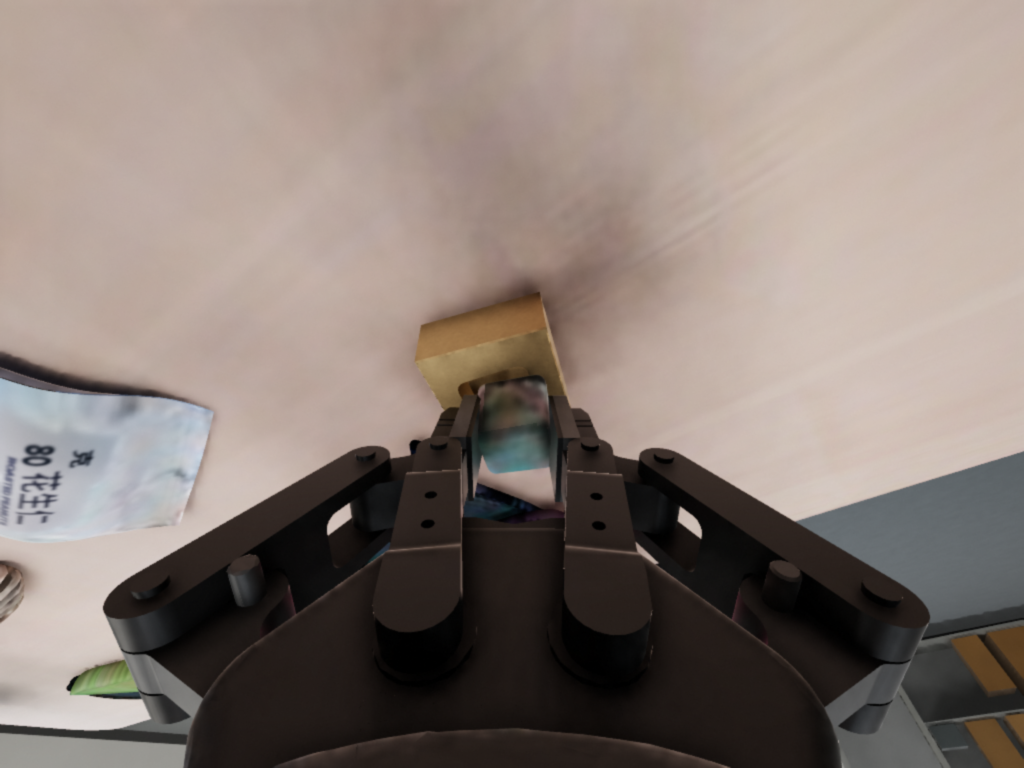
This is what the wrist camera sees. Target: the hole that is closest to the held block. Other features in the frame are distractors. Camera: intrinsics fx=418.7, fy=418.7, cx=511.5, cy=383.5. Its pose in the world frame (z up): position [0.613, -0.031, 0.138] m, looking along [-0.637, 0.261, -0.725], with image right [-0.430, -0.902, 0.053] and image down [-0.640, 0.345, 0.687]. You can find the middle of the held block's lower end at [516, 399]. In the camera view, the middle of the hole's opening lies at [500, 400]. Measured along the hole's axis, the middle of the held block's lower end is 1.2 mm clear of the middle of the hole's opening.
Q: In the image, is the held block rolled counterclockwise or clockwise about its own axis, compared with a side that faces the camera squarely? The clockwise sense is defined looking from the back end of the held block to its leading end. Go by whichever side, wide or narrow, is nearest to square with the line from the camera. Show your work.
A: Across its leading end, its midline runs from [485, 403] to [547, 395]
Square to the camera, that would run from [484, 398] to [547, 399]
So it's rolled about 11° counterclockwise
So: Counterclockwise

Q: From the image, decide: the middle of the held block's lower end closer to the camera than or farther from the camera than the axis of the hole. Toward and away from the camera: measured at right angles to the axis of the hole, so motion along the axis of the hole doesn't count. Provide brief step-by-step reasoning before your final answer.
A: Leading end at [516, 399], hole at [500, 400]
Gap along the axis ≈ 1.2 mm
Pushed straight in, it lands at [515, 397]
Its miss has a component of 2.3 px closer to the camera
Scale that way ≈ 1.79 px/mm
Offset = 2.3 / 1.79 = 1.3 mm
So: Closer

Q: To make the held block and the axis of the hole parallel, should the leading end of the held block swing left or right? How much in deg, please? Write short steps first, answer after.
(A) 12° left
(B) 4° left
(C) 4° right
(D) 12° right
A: Leading end at [516, 399]
20 mm back along its center line: [515, 440]
If it were straight, that would be at [519, 439]
The difference has a component of 3.8 px left
At about 2.83 px/mm, that's 3.8 / 2.83 = 1.3 mm
Its back end leans asin(1.3 / 20) = 4° that way, so its leading end points right
So: B

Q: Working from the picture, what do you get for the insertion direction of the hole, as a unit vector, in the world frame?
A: [0.00, 0.00, -1.00]

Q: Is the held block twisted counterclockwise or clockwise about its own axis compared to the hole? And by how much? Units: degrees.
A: Clockwise, 5°

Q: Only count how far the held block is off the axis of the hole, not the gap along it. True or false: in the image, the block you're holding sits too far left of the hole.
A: False

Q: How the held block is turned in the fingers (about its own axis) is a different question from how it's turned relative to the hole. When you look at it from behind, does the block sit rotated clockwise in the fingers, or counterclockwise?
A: counterclockwise

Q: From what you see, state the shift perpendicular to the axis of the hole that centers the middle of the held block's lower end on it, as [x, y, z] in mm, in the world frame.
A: [1.2, 6.1, 0.0]

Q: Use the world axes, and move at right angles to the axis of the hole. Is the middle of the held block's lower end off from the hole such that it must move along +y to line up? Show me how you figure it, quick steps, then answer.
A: Move right ≈ -6.1 mm, along [-0.39, -0.92, 0.00]
Move farther from the camera ≈ 1.3 mm, along [-0.92, 0.39, 0.00]
y: -6.1 × -0.92 + 1.3 × 0.39 = 6.1 mm
So: Yes

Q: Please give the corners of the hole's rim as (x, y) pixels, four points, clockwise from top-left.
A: [452, 382], [525, 364], [543, 416], [479, 431]

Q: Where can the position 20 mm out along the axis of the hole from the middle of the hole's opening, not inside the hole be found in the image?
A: [502, 440]

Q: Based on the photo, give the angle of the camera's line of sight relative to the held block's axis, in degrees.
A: 47°

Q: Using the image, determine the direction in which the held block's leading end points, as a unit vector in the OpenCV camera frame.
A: [0.01, -0.71, 0.71]
